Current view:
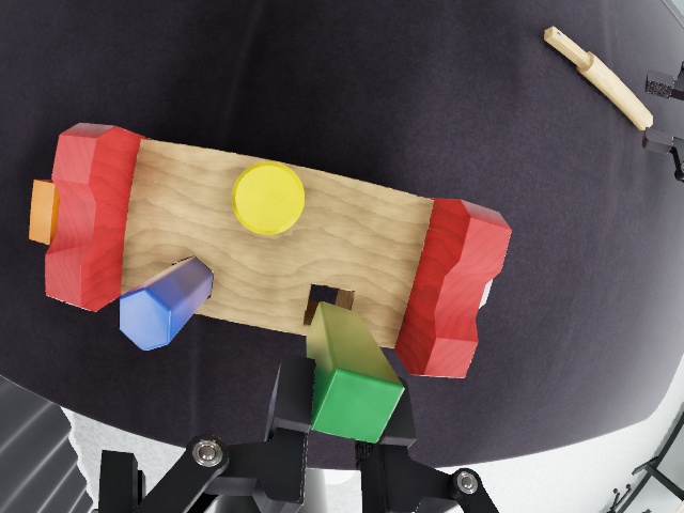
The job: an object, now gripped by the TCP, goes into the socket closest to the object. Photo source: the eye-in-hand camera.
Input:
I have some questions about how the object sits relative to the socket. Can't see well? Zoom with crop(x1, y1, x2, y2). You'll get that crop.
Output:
crop(260, 270, 480, 490)
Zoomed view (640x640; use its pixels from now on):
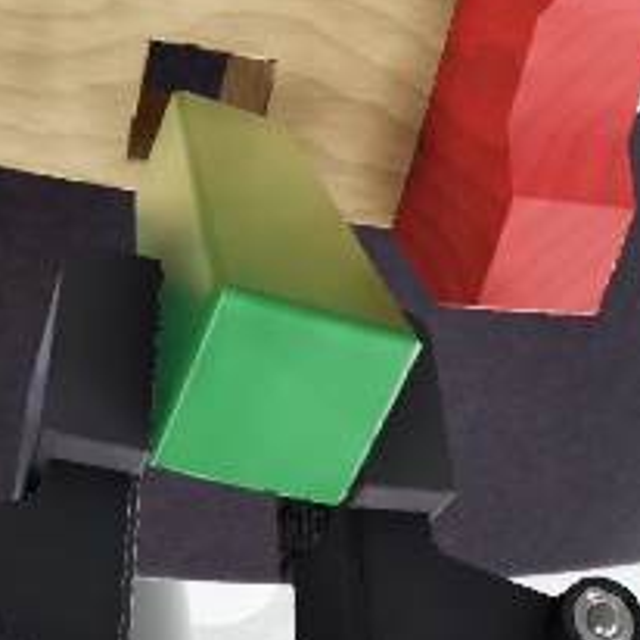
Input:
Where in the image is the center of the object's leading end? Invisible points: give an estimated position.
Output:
(212, 163)
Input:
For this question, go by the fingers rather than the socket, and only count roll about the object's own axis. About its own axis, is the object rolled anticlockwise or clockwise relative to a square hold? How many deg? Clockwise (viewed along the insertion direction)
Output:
Clockwise, 5°
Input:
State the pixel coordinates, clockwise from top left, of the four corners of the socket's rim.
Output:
(150, 38), (276, 62), (247, 178), (125, 158)
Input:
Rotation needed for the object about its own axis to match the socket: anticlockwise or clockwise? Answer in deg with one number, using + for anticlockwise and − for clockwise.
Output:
8
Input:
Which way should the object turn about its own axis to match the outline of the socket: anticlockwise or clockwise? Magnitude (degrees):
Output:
Anticlockwise, 8°
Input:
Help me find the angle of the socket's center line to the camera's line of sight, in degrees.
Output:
20°
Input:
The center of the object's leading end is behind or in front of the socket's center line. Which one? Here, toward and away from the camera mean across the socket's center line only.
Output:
Behind
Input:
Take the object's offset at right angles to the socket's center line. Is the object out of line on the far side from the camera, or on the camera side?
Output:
On the far side from the camera, 4.9 mm.
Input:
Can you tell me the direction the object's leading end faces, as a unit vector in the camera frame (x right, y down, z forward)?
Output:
[-0.11, -0.10, 0.99]
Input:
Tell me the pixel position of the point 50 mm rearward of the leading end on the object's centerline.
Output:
(275, 379)
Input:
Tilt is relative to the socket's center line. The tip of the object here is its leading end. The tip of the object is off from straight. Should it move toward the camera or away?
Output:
toward
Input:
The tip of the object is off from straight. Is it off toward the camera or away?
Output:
away
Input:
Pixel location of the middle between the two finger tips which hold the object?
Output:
(224, 352)
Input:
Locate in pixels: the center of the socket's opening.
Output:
(200, 110)
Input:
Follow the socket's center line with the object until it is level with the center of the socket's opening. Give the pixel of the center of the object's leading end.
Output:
(207, 147)
